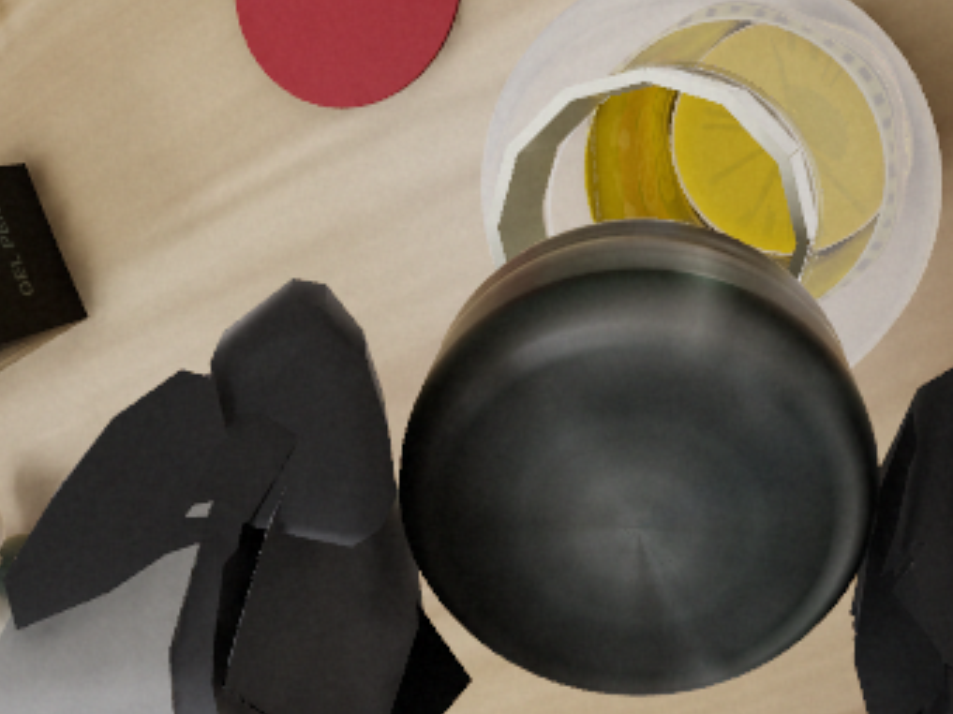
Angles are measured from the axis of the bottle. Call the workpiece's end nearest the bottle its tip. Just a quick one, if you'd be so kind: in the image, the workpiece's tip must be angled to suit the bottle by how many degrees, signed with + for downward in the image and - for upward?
+8°
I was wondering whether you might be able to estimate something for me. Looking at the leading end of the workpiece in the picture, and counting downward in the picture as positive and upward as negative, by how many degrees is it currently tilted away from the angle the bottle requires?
-8°
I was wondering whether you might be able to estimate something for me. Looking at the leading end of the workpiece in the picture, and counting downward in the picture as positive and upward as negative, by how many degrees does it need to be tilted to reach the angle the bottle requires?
+8°
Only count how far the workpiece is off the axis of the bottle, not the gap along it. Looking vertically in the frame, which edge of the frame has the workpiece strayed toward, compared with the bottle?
The bottom edge
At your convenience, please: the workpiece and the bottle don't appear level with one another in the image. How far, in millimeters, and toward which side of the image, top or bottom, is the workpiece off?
Toward the bottom, 16.4 mm
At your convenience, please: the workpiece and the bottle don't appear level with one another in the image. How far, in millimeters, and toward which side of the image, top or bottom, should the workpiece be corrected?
Toward the top, 16.4 mm
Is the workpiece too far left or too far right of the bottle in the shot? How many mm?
Right, 3.0 mm
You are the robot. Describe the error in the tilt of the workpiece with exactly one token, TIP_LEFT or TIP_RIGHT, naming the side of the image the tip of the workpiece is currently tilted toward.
TIP_LEFT
